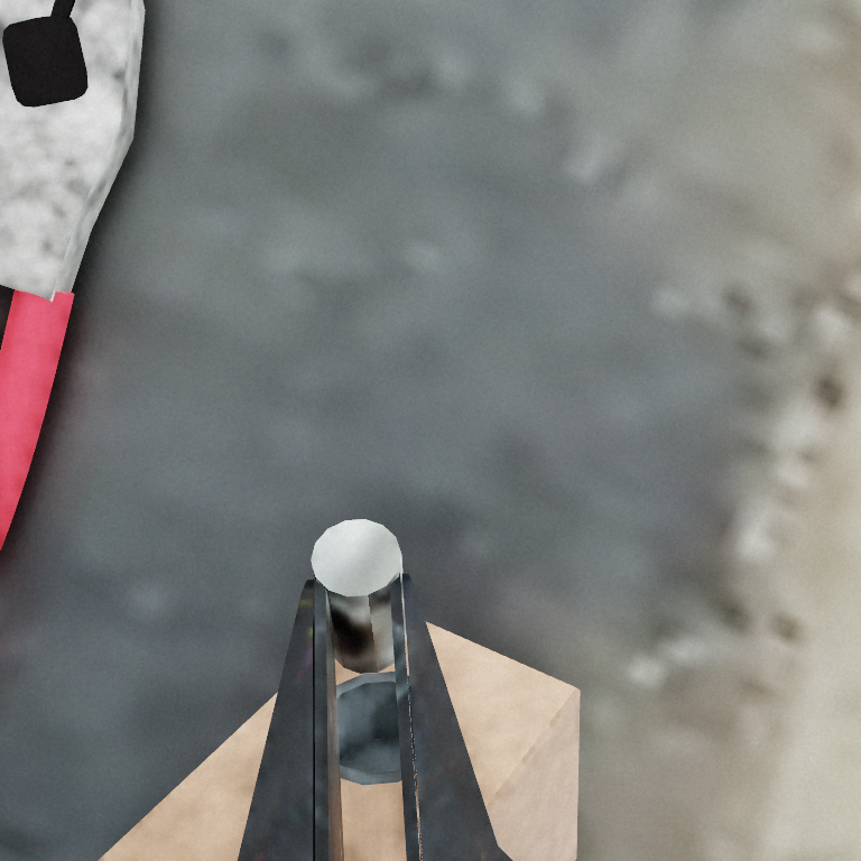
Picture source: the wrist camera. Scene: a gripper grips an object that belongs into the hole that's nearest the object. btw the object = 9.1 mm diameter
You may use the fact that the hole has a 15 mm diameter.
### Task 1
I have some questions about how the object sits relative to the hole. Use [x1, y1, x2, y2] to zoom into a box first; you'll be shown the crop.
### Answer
[140, 391, 610, 861]
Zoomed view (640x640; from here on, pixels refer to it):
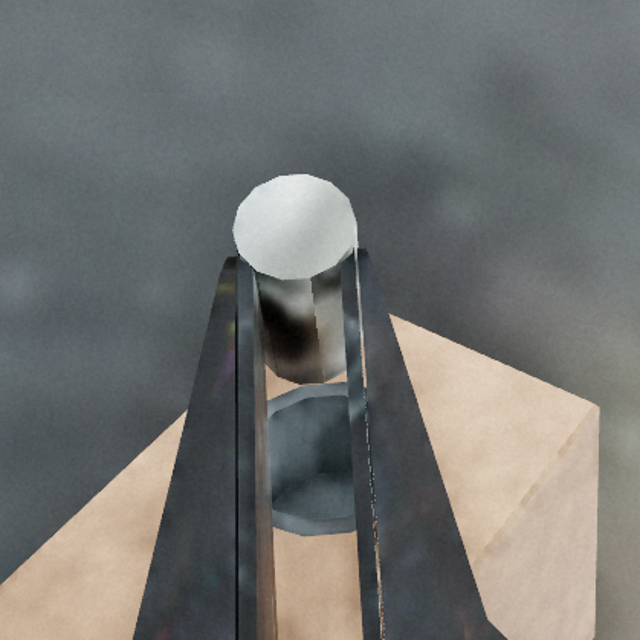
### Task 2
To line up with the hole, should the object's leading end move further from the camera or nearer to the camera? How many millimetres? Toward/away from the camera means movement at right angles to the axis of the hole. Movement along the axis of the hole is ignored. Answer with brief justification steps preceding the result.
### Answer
Leading end at [310, 335], hole at [325, 454]
Gap along the axis ≈ 16.9 mm
Pushed straight in, it lands at [327, 473]
Its miss has a component of 18.8 px nearer to the camera
Scale that way ≈ 8.45 px/mm
Offset = 18.8 / 8.45 = 2.2 mm
=> 2.2 mm further
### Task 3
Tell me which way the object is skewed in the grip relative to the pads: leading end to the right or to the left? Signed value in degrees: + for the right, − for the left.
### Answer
1
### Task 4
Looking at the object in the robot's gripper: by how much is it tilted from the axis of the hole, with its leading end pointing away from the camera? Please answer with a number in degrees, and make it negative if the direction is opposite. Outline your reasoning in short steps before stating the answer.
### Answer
If it were straight, the object would be seen about 47° from end-on
It's seen about 27° from end-on
Its back end leans 47 - 27 = 20° nearer to the camera, so its leading end points further from the camera
=> 20
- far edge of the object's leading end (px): [303, 287]
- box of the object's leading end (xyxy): [256, 288, 363, 384]
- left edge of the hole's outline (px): [244, 466]
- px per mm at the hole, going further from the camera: 8.3
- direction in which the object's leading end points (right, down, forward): [0.02, 0.62, 0.79]
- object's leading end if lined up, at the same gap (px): [308, 317]
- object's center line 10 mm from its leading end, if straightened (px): [298, 242]
